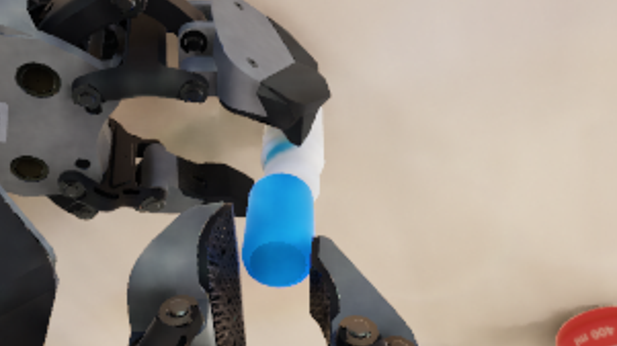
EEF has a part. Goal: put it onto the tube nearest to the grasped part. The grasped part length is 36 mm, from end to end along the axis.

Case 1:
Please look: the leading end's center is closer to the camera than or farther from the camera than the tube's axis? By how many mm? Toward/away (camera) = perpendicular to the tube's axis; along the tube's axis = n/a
3 mm farther
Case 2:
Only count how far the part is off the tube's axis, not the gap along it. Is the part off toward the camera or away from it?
away
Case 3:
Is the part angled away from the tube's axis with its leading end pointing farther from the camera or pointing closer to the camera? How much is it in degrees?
8° farther
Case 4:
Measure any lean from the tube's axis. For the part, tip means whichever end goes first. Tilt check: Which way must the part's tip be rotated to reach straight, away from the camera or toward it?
The tip must be rotated 8° toward the camera.
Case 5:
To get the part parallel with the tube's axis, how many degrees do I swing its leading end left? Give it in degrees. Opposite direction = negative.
0
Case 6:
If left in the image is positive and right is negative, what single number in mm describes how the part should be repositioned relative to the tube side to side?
-4 mm
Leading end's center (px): (281,200)
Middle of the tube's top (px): (291,190)
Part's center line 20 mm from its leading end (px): (279,232)
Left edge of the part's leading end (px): (248,198)
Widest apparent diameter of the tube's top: 57 px
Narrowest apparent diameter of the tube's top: 43 px
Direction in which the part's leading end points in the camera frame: [0.07, -0.50, 0.86]
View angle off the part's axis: 34°
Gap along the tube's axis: 3 mm
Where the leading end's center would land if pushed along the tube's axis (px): (281,195)
